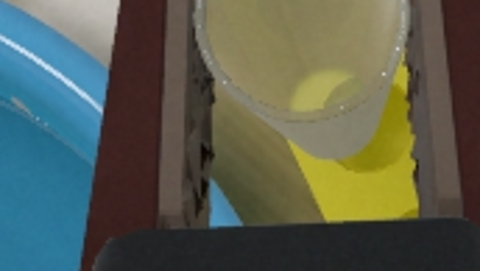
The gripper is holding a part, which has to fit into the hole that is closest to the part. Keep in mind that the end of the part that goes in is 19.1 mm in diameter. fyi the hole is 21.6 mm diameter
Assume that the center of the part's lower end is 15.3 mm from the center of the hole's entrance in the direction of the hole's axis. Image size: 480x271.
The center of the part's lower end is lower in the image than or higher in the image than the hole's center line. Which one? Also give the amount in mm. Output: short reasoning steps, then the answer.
Leading end at (332, 114), hole at (368, 124)
Gap along the axis ≈ 15.3 mm
Pushed straight in, it lands at (334, 114)
Its miss has a component of 9.3 px up in the image
Scale that way ≈ 4.56 px/mm
Offset = 9.3 / 4.56 = 2.0 mm
Final answer: higher, 2.0 mm

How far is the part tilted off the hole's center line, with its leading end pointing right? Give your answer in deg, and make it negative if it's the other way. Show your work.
Leading end at (332, 114)
50 mm back along its center line: (328, 102)
If it were straight, that would be at (325, 113)
The difference has a component of 3.2 px right
At about 5.53 px/mm, that's 3.2 / 5.53 = 0.6 mm
Its tail end leans asin(0.6 / 50) = 1° that way, so its leading end points left
Final answer: -1

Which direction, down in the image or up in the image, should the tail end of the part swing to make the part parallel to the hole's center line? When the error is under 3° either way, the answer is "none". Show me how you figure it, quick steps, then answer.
Leading end at (332, 114)
50 mm back along its center line: (328, 102)
If it were straight, that would be at (325, 113)
The difference has a component of 11.8 px up in the image
At about 5.55 px/mm, that's 11.8 / 5.55 = 2.1 mm
Its tail end leans asin(2.1 / 50) = 2° that way, so its leading end points down in the image
Final answer: none
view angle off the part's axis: 3°
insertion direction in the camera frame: [0.05, 0.07, 1.00]
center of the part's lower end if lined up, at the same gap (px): (367, 124)
